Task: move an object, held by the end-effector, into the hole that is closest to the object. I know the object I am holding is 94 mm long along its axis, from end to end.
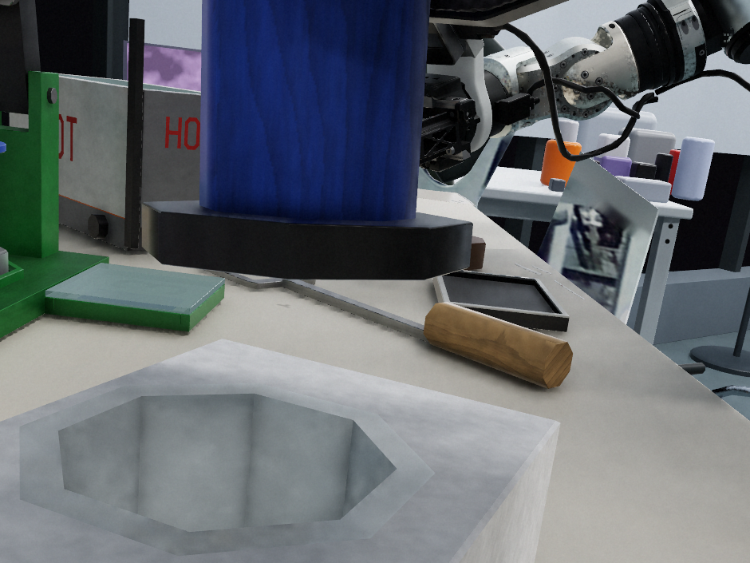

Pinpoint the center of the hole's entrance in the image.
(227, 449)
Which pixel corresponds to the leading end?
(305, 258)
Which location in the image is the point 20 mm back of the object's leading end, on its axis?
(311, 121)
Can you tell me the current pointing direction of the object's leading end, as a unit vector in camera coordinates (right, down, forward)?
[-0.06, 0.97, 0.23]
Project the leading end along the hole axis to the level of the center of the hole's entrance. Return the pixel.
(289, 440)
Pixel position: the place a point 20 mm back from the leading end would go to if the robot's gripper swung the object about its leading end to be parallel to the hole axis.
(317, 122)
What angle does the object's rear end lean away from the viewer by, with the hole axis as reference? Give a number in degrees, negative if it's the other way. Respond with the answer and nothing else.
5
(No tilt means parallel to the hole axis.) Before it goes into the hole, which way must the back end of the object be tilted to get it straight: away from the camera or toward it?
The back end must be tilted 5° toward the camera.
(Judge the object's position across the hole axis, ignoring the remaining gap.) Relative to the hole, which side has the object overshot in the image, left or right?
Right
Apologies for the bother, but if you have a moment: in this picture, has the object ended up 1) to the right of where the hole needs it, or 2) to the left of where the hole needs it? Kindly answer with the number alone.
1
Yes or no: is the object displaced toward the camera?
No
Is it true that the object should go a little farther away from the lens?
No
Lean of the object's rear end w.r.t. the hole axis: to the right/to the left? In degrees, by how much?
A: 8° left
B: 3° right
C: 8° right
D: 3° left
D
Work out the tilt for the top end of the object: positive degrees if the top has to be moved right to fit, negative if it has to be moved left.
+3°
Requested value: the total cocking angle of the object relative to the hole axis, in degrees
5
